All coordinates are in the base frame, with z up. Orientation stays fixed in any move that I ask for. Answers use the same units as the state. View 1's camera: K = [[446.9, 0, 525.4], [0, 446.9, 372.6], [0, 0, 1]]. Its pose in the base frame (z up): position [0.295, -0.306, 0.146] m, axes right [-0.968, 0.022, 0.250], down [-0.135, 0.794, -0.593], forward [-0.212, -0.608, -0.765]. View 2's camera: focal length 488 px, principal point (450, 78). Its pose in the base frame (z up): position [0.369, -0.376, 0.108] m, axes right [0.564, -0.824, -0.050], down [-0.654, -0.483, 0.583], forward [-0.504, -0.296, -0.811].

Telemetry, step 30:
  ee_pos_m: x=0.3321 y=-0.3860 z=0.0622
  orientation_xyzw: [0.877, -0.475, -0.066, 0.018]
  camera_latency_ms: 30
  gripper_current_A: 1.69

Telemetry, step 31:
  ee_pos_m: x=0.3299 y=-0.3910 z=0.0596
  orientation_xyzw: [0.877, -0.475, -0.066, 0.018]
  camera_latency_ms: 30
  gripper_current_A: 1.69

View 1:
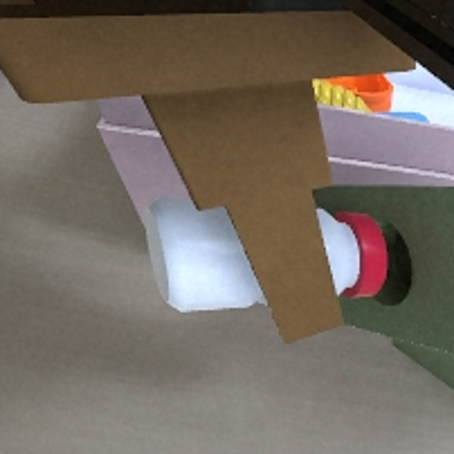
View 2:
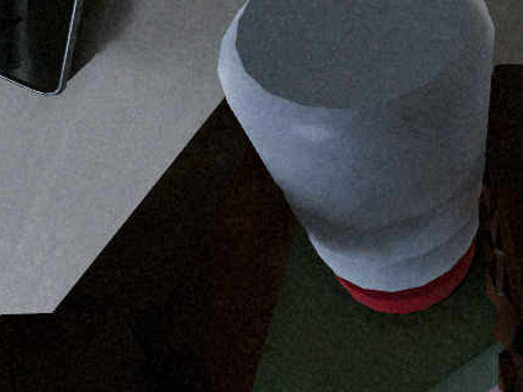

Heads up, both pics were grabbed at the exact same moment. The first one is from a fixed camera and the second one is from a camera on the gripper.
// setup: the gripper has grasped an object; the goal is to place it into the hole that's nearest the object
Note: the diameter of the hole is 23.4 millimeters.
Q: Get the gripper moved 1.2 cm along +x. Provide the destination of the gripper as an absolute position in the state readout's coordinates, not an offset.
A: x=0.3419 y=-0.3910 z=0.0596
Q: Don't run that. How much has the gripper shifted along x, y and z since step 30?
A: x=-0.0022 y=-0.0050 z=-0.0026
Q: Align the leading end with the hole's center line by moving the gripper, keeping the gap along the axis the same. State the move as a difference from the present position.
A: x=0.0002 y=0.0009 z=-0.0027
